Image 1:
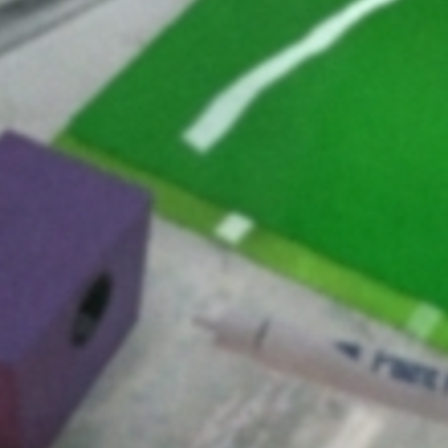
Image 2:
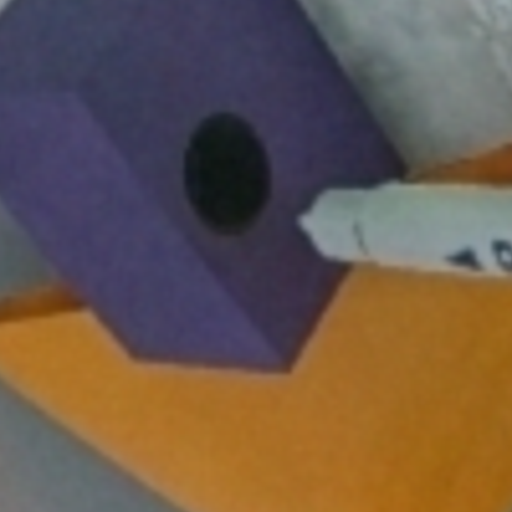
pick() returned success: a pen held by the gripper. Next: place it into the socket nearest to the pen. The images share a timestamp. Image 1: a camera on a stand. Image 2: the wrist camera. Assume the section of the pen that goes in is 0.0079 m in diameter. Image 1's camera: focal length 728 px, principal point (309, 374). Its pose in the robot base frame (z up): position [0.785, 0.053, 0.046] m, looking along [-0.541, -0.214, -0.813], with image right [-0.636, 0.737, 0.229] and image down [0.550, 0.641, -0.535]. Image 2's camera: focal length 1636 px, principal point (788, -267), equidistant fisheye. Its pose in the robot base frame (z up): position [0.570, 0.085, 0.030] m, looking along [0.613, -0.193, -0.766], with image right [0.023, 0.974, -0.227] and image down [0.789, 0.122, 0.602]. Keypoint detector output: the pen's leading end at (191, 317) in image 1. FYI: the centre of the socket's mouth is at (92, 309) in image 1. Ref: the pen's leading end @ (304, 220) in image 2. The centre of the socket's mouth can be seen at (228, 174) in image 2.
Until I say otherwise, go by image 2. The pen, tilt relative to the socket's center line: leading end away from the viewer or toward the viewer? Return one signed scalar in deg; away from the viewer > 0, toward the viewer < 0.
6
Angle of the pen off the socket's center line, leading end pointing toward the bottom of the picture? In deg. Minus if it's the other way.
-3
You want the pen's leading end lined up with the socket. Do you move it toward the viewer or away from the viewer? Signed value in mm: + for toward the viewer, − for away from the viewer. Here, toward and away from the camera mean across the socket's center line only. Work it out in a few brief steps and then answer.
Image 2: leading end at (304, 220), socket at (228, 174)
Image 1: leading end at (191, 317), socket at (92, 309)
Let g be the gap along the axis, d the offset away from image 2's camera, and s the offset downward in image 2
s ≈ 5.8 mm
In image 2 it looks 8.6 mm out along the axis: 0.7 g + 0.71 d - 0.01 s = 8.6
In image 1 it looks -5.7 mm across the axis (down is positive): 0.99 d + 0.11 s = -5.7
Solving: g = 18.9 mm, d = -6.4 mm
=> -6.4
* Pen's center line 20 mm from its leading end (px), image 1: (297, 350)
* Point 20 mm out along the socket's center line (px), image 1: (190, 351)
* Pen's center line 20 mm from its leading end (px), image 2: (426, 230)
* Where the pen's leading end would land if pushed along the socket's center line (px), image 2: (194, 220)
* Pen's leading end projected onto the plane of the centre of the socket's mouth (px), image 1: (95, 276)
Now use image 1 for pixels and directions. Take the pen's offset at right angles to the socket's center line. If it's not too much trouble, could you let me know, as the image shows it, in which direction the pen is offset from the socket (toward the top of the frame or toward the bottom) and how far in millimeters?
Toward the top of the frame, 5.8 mm
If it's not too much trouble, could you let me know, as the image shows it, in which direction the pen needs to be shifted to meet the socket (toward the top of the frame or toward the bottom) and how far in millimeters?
Toward the bottom of the frame, 5.8 mm
